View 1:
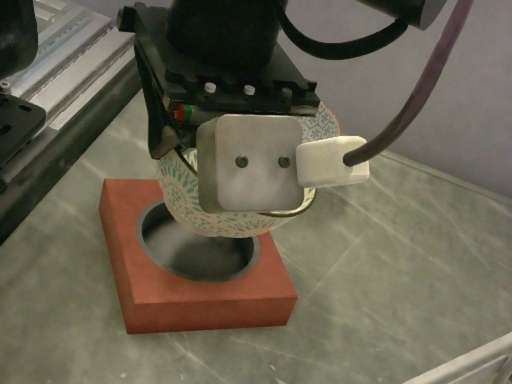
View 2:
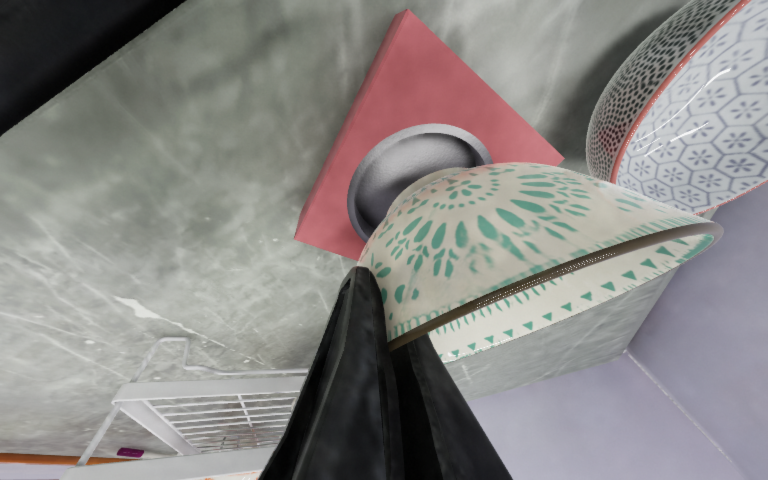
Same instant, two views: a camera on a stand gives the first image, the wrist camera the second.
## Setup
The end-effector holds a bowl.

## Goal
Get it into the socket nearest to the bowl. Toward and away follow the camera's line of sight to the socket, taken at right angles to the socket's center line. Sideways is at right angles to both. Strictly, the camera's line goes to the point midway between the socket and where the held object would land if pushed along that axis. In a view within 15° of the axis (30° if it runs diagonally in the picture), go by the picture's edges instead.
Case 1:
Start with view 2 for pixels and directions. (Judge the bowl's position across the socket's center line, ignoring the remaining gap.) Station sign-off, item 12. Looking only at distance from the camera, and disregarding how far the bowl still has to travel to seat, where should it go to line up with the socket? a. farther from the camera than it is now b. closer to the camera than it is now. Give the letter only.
a
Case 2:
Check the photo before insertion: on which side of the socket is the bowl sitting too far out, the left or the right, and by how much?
The right, 5 mm
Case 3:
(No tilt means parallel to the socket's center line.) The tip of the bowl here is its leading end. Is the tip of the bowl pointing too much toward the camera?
Yes
